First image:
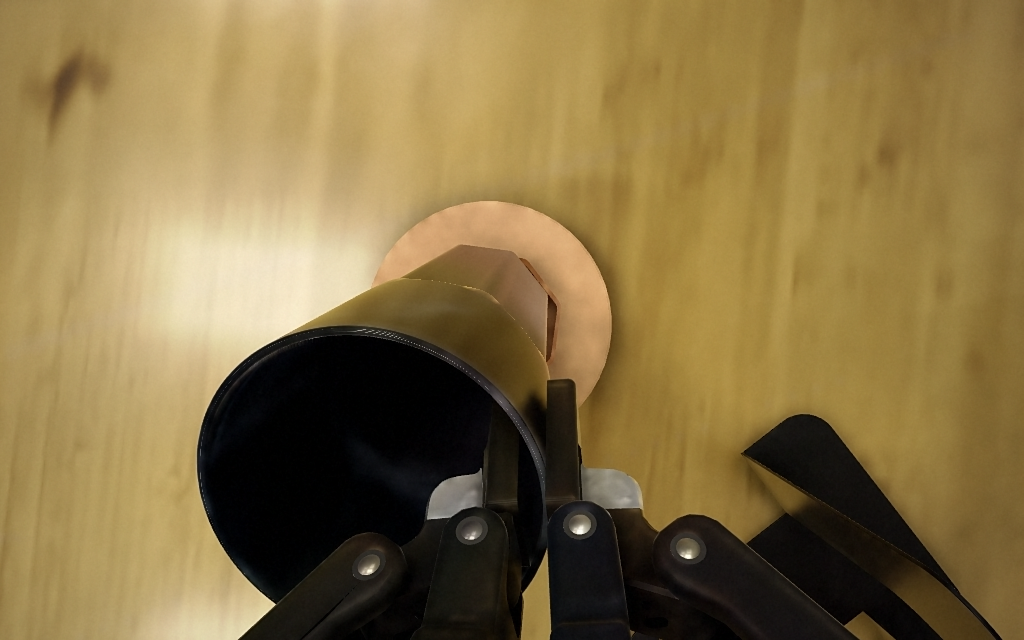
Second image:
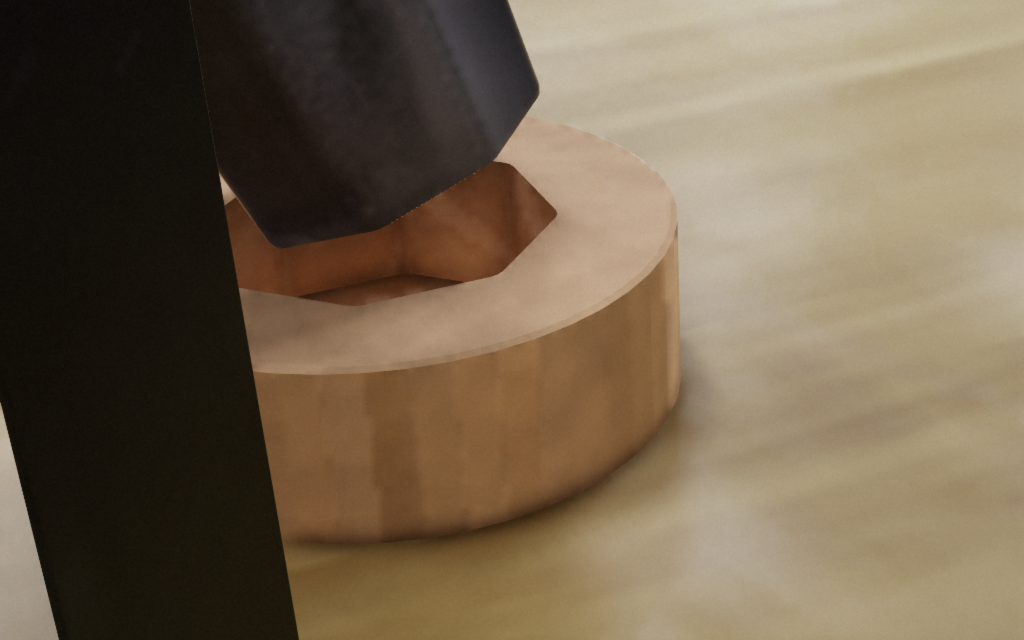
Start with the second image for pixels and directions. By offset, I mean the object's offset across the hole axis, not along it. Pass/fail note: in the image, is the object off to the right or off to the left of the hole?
Off to the right
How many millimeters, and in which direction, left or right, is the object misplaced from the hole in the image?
4.1 mm, right
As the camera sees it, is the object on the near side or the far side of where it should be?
the far side
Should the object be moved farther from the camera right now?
No
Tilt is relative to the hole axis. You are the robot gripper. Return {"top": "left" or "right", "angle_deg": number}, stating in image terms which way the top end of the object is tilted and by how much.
{"top": "left", "angle_deg": 21}
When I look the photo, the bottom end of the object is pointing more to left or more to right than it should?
right
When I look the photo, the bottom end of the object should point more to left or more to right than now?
left
